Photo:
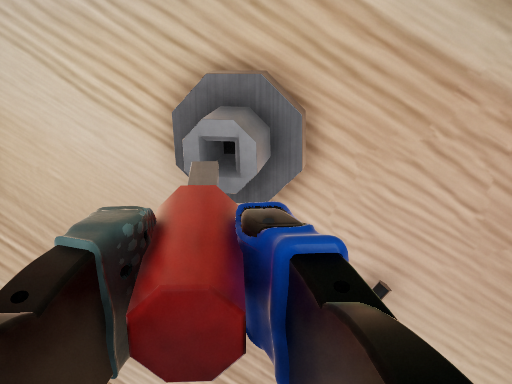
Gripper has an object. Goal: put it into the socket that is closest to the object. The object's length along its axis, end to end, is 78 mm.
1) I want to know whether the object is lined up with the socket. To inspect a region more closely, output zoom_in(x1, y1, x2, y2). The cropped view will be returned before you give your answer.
zoom_in(140, 100, 270, 230)
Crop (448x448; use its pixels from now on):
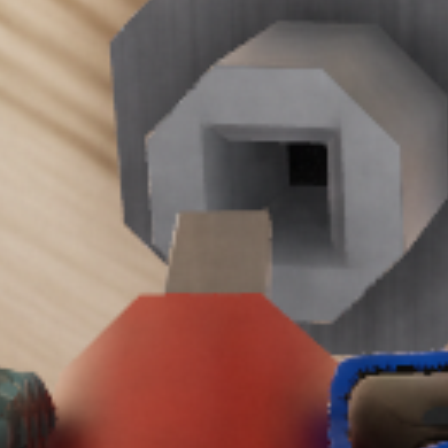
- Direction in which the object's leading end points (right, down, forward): [-0.04, -0.38, 0.93]
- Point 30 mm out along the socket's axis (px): (160, 303)
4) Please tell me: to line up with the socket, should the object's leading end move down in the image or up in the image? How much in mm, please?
0 mm
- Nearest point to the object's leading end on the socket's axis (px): (222, 244)
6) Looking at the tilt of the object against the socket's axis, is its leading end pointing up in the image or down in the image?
Up
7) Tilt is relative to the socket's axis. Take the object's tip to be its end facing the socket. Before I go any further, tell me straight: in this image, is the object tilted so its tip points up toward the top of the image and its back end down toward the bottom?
Yes
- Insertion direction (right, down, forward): [0.23, -0.33, 0.92]
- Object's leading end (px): (225, 246)
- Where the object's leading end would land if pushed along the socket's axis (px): (276, 198)
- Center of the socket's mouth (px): (273, 196)
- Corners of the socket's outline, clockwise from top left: (206, 129), (335, 133), (340, 262), (214, 257)
